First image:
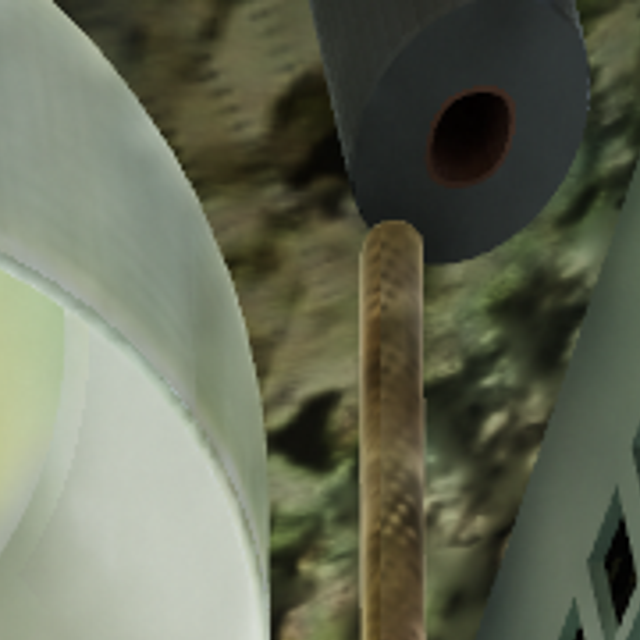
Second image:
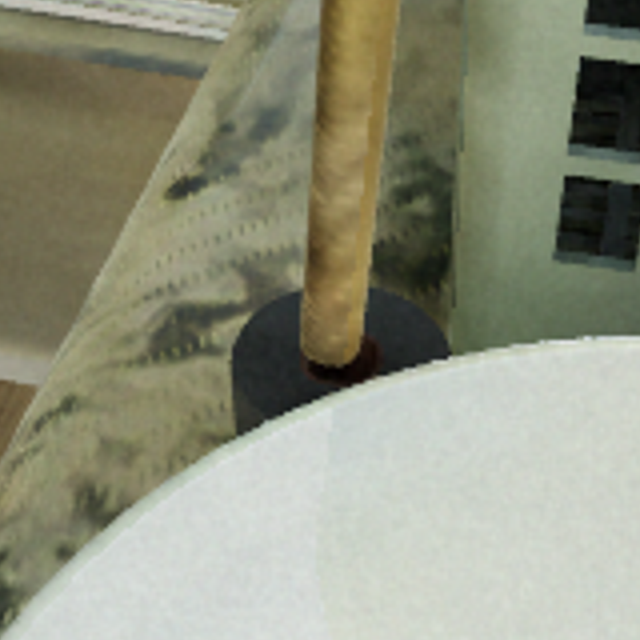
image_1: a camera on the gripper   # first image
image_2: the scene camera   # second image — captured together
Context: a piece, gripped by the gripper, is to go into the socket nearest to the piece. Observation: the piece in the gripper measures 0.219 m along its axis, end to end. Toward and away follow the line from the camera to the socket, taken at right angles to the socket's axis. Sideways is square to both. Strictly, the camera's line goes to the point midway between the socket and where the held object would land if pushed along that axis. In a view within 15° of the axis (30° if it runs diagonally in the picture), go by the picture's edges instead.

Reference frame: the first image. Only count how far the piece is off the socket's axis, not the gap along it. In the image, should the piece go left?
No
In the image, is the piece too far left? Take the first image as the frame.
Yes
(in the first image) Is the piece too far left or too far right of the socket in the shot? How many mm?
Left, 8.2 mm
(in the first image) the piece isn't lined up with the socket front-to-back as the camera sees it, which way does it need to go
back, away from the camera
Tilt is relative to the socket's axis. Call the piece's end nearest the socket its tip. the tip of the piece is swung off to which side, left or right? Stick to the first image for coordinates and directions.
right
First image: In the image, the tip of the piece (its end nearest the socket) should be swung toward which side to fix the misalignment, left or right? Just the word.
left
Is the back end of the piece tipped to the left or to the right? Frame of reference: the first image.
left
